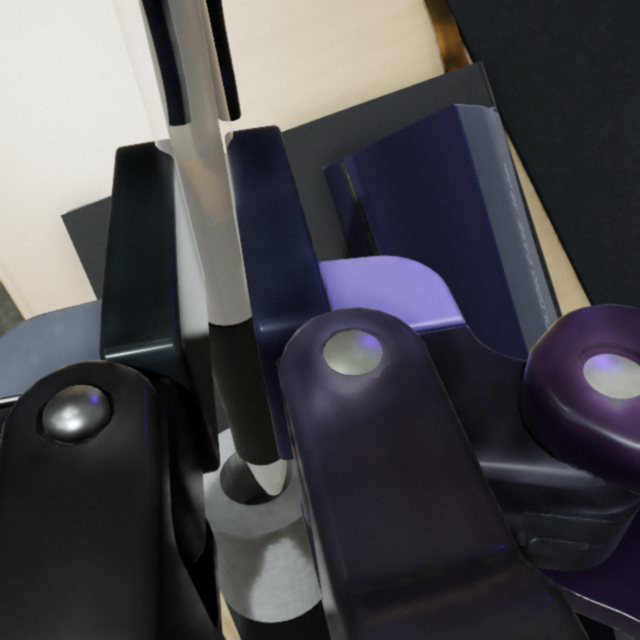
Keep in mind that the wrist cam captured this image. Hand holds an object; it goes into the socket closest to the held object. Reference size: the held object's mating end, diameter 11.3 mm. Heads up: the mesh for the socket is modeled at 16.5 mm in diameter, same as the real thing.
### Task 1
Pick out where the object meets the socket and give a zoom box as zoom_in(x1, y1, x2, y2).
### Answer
zoom_in(100, 330, 390, 620)
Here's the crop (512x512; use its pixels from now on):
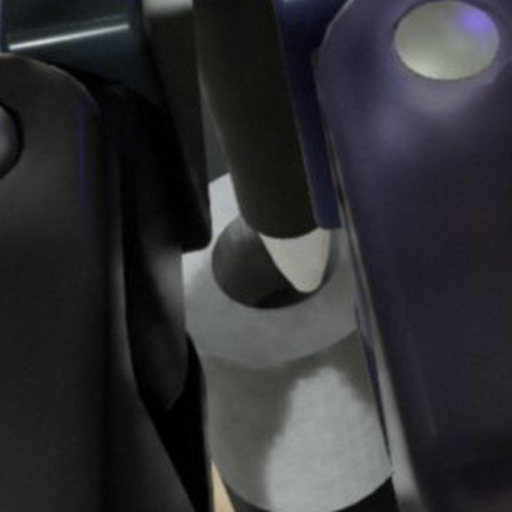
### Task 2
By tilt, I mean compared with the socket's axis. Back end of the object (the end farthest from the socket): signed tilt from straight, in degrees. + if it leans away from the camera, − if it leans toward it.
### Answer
-5°
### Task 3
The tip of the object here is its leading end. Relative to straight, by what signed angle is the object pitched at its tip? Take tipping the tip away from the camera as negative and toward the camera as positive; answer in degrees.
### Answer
-5°
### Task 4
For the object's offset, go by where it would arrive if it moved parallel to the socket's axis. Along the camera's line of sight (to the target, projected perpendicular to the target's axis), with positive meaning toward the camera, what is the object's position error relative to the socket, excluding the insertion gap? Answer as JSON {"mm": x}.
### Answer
{"mm": 6.4}
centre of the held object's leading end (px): (307, 278)
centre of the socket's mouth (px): (275, 253)
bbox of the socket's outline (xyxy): [210, 201, 340, 309]
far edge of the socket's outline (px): (265, 203)
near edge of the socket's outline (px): (286, 307)
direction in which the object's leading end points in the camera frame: [0.07, 0.71, 0.70]
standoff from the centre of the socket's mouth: 1.9 mm
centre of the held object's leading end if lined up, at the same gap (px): (273, 243)
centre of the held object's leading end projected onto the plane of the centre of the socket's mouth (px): (309, 288)
